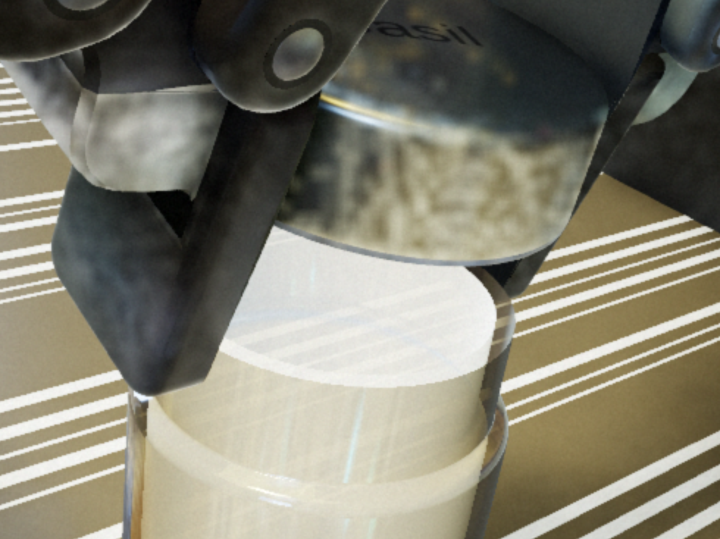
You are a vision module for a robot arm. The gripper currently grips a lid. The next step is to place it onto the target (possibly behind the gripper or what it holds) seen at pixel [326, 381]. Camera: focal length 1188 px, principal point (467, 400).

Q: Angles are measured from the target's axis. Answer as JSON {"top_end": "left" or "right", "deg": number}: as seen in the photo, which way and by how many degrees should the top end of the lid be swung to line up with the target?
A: {"top_end": "left", "deg": 5}

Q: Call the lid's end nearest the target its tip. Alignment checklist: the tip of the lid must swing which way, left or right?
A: right

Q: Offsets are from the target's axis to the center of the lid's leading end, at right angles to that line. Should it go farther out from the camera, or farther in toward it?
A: Farther in toward the camera, 2.2 mm.

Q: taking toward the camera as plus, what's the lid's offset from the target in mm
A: -2.2 mm

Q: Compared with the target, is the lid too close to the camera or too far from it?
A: Too far

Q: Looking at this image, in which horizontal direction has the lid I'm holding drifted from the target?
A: To the right.

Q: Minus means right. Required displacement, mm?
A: 1.0 mm

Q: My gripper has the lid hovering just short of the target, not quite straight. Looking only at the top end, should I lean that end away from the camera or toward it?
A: Away from the camera.

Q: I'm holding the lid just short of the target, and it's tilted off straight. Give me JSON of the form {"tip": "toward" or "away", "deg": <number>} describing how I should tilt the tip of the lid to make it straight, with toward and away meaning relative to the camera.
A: {"tip": "toward", "deg": 3}
